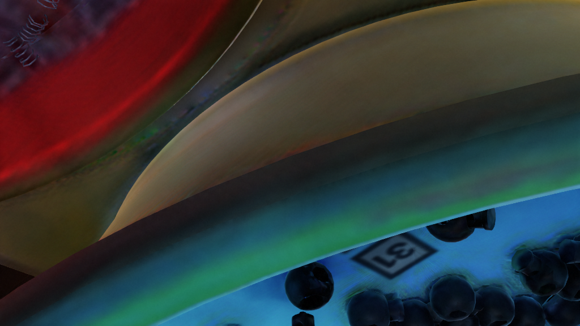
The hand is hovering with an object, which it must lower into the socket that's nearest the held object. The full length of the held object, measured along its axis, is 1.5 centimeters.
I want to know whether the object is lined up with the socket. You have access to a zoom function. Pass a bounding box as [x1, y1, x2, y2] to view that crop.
[250, 226, 350, 326]
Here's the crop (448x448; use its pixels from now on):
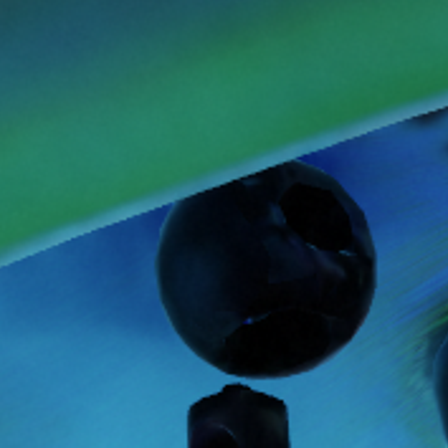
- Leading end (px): [235, 389]
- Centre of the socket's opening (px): [279, 340]
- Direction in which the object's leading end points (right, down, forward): [-0.04, -0.76, 0.64]
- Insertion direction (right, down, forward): [-0.14, -0.72, 0.68]
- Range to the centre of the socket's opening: 23.3 cm
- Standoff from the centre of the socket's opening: 1.0 mm
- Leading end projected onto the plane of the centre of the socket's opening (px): [233, 378]
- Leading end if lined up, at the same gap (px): [281, 351]
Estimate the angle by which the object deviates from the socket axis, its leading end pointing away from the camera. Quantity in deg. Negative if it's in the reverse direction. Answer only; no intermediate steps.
-3
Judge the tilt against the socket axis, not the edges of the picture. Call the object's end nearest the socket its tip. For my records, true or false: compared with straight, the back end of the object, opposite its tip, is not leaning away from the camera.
False
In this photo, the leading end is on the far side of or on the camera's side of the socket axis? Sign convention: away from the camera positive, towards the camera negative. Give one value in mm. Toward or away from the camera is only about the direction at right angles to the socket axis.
+4.6
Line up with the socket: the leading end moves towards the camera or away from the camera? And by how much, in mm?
4.6 mm towards
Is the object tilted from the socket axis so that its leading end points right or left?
Right
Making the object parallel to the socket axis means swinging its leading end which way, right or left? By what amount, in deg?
6 degrees left
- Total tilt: 7 degrees
